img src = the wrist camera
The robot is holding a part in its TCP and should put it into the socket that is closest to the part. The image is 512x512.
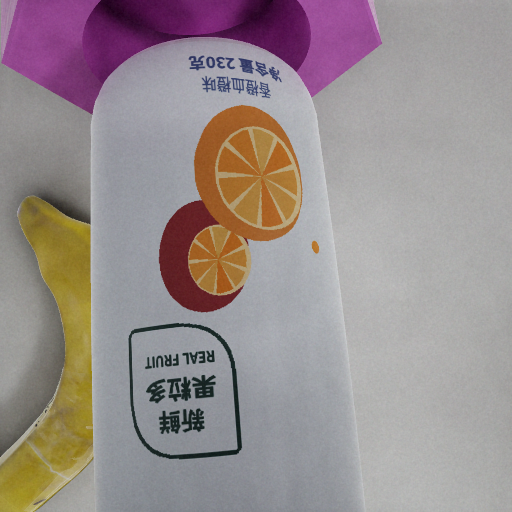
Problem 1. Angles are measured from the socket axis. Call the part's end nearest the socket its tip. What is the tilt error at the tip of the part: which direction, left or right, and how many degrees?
Right, 2°
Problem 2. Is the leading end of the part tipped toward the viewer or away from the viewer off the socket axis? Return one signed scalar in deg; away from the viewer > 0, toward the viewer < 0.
+2
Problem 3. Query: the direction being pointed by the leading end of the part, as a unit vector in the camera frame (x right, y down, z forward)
[-0.09, -0.96, 0.26]
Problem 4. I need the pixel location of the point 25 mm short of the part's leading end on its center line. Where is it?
(211, 195)
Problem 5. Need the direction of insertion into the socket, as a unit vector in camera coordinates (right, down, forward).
[-0.12, -0.97, 0.22]
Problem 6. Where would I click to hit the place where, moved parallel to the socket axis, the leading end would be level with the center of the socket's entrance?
(200, 62)
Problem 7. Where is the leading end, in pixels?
(204, 96)
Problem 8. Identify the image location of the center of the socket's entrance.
(200, 55)
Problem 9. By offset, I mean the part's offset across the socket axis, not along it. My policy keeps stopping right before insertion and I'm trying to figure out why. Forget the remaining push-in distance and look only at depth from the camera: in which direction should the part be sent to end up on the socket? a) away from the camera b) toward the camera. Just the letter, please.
b
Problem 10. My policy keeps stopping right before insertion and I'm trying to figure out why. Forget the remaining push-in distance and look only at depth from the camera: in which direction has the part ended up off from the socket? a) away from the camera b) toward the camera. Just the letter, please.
a
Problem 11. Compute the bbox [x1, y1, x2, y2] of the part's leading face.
[109, 30, 295, 141]
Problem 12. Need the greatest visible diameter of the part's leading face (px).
187
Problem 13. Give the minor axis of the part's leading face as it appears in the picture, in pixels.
111
